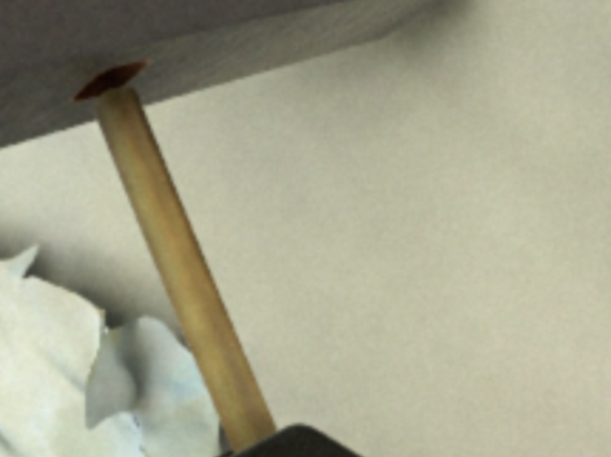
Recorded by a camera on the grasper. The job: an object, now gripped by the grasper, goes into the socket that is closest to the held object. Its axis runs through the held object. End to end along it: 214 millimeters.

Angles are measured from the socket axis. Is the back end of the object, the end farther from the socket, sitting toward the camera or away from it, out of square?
Toward the camera
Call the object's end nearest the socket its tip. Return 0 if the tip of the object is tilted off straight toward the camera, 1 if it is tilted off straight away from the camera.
1
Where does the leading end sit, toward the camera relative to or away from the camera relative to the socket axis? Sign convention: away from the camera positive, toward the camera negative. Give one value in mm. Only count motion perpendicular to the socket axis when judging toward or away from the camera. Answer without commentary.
3.8
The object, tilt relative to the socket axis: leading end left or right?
Right
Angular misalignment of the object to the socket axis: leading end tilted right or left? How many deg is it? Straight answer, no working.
5 degrees right
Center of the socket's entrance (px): [110, 81]
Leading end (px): [113, 96]
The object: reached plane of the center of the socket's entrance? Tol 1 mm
Yes
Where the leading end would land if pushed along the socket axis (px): [110, 91]
